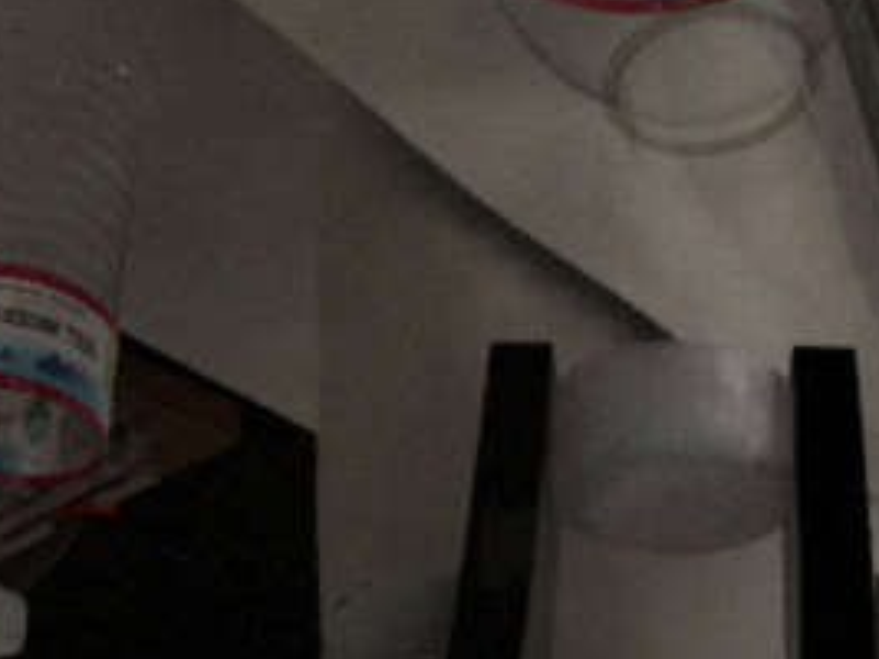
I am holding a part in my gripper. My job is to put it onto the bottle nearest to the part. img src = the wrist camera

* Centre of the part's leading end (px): (673, 411)
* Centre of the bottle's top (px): (726, 149)
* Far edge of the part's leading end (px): (686, 473)
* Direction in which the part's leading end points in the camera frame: [0.03, -0.80, 0.61]
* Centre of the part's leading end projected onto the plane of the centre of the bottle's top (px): (641, 199)
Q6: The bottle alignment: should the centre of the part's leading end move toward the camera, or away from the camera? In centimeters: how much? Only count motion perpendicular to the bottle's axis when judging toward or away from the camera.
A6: Toward, 0.68 cm
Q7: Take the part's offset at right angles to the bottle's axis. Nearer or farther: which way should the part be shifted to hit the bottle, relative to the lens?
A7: Nearer
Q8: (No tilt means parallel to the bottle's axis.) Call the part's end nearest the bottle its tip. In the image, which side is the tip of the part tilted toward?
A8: Right
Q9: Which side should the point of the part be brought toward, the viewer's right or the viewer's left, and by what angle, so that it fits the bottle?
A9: The viewer's left, 8°
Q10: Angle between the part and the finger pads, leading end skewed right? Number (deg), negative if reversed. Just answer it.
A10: -1
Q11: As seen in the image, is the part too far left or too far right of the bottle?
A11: Too far left
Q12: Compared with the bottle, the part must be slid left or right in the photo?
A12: Right
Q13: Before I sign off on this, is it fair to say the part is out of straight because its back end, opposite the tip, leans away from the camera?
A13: No
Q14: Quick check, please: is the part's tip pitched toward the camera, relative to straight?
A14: No
